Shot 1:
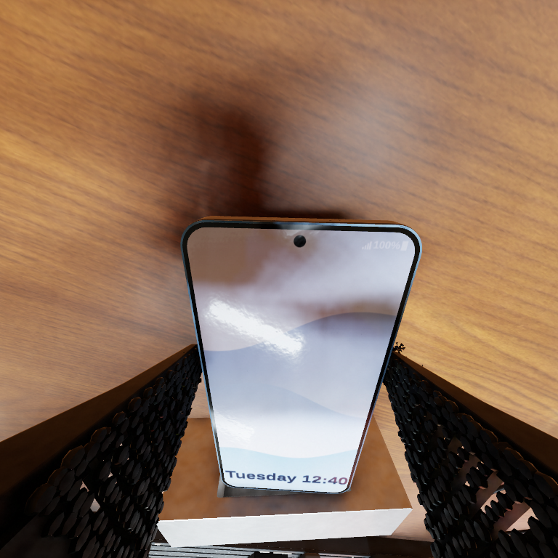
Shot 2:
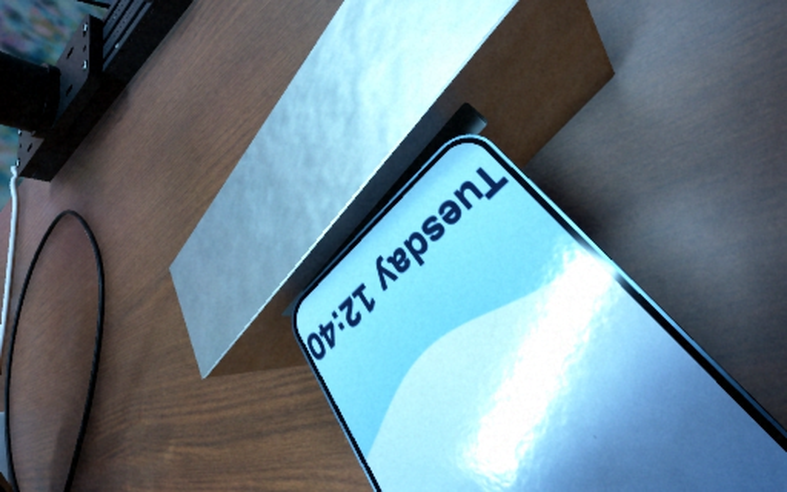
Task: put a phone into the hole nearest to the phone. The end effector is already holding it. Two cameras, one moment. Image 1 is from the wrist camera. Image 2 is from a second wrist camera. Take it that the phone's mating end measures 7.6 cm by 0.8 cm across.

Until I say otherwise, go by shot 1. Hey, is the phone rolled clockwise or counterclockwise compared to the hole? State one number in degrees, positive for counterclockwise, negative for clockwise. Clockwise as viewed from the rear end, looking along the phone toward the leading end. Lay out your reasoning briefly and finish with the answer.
Across its leading end, its midline runs from (231, 479) to (339, 486)
Matched to the hole, that would run from (230, 485) to (337, 480)
So it's rolled about 5° clockwise
So: -5

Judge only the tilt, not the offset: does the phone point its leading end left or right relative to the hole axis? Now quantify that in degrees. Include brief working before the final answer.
Leading end at (284, 482)
50 mm back along its center line: (287, 433)
If it were straight, that would be at (288, 440)
The difference has a component of 1.4 px left
At about 1.96 px/mm, that's 1.4 / 1.96 = 0.7 mm
Its rear end leans asin(0.7 / 50) = 1° that way, so its leading end points right
So: Right, 1 degree

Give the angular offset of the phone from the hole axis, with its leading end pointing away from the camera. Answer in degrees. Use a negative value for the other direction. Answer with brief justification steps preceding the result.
Leading end at (284, 482)
50 mm back along its center line: (287, 433)
If it were straight, that would be at (288, 440)
The difference has a component of 7.2 px farther from the camera
At about 2.17 px/mm, that's 7.2 / 2.17 = 3.3 mm
Its rear end leans asin(3.3 / 50) = 4° that way, so its leading end points closer to the camera
So: -4

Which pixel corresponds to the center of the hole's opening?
(284, 480)

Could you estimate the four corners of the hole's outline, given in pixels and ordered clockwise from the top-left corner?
(220, 469), (344, 464), (351, 491), (216, 497)

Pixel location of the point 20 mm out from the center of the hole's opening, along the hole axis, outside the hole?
(285, 464)

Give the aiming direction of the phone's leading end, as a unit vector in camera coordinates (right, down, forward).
[-0.02, 0.91, 0.41]

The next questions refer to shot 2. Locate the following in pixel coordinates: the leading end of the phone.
(373, 227)

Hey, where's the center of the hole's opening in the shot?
(375, 226)

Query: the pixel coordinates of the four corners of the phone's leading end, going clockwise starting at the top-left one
(454, 131), (466, 142), (309, 303), (290, 303)

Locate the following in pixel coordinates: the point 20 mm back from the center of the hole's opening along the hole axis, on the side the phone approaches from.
(412, 281)

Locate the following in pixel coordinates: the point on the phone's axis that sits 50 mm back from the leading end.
(485, 385)

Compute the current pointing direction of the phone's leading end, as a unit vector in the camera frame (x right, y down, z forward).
[-0.53, -0.73, 0.43]

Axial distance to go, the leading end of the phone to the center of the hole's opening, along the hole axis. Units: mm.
0.7 mm

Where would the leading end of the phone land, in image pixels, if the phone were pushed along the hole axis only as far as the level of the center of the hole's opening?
(372, 225)

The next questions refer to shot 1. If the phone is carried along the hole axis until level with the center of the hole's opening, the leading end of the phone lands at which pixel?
(284, 483)

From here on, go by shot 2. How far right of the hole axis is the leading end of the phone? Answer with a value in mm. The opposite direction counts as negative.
-0.7

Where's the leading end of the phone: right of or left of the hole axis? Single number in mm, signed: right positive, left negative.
-0.7
